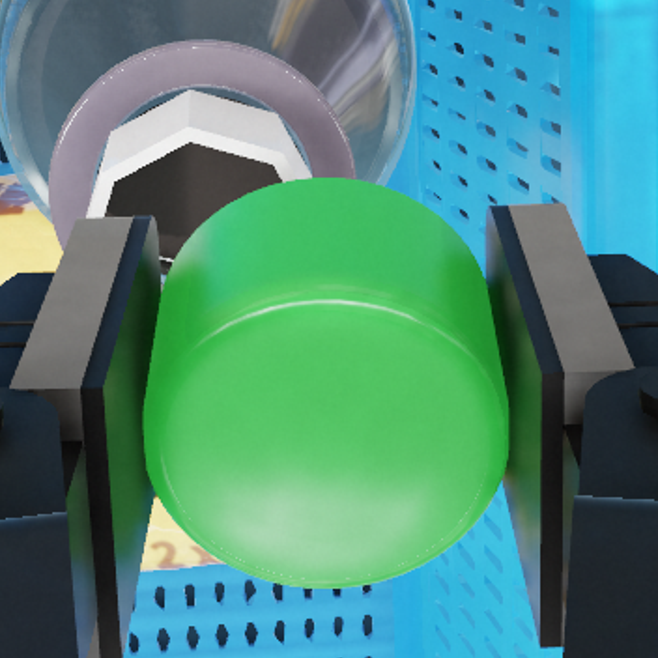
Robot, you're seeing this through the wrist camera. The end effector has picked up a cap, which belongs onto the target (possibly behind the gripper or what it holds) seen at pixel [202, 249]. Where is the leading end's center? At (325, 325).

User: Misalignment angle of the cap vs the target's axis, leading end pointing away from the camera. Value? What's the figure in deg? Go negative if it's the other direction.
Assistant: -11

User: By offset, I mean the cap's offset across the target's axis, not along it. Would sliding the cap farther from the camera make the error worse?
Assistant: Yes

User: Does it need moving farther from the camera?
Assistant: No.

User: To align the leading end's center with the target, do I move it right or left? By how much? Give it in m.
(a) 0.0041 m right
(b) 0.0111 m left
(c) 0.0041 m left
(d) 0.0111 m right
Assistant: b

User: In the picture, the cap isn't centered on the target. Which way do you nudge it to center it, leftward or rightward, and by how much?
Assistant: Leftward, 11.1 mm

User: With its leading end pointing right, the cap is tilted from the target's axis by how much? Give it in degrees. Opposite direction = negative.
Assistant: 4

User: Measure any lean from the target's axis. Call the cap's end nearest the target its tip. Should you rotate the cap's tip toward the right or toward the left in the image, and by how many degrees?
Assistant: Toward the left, 4°

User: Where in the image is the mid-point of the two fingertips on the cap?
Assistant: (324, 340)

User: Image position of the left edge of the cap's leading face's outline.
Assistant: (158, 333)

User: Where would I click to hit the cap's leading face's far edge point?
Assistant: (335, 462)

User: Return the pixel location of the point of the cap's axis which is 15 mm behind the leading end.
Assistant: (326, 421)

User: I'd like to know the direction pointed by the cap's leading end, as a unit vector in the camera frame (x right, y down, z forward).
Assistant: [-0.01, -0.40, 0.92]

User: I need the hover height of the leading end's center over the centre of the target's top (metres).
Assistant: 0.0160 m

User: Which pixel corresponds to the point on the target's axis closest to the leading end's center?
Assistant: (201, 305)

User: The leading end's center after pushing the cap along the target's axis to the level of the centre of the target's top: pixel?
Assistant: (315, 268)
